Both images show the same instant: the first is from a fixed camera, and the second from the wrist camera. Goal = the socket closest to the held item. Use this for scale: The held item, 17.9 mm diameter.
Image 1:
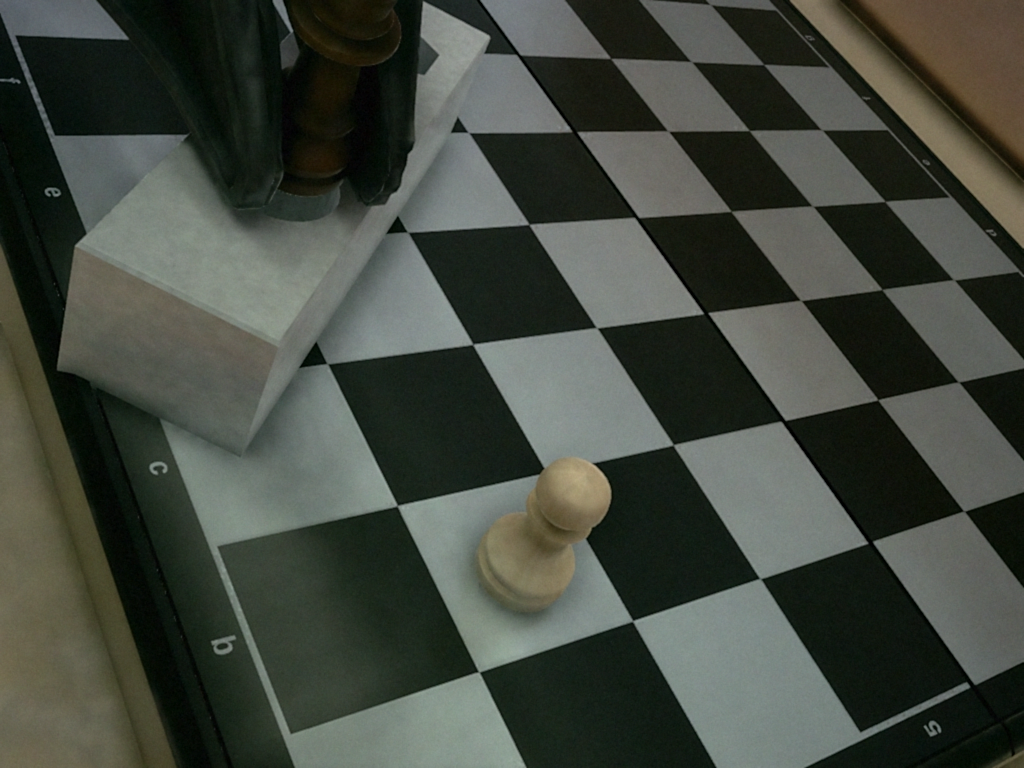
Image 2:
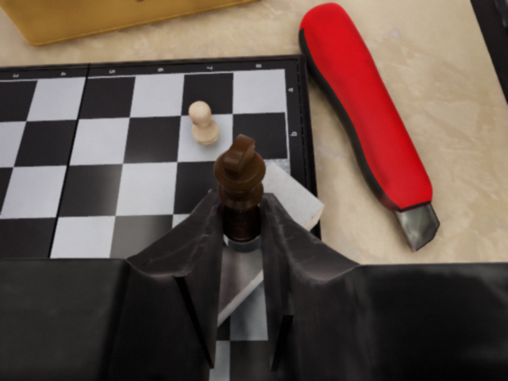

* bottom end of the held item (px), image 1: (295, 158)
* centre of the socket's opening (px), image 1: (282, 181)
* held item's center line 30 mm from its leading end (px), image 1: (345, 20)
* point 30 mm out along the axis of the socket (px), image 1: (328, 28)
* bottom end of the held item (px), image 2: (242, 226)
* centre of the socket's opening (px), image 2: (244, 231)
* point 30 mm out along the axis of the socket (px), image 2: (239, 208)
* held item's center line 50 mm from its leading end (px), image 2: (239, 157)
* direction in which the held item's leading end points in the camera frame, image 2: [-0.01, 0.51, 0.86]
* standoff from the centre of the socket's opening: 5 mm
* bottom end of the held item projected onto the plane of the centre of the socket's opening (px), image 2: (243, 229)
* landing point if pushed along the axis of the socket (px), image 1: (287, 183)
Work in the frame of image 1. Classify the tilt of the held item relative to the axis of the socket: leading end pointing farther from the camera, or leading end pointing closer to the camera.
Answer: farther
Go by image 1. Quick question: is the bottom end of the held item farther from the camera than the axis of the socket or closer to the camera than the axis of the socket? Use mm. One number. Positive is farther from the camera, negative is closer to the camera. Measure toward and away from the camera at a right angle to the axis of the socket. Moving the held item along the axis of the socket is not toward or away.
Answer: 0
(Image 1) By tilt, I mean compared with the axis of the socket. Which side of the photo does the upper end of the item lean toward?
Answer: The right.
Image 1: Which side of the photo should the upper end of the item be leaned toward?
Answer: The left.
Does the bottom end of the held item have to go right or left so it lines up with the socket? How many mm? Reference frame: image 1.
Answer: left, 1 mm
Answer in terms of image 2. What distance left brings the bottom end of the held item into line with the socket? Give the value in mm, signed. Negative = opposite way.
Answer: -1
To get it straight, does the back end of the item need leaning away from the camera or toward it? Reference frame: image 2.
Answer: Toward the camera
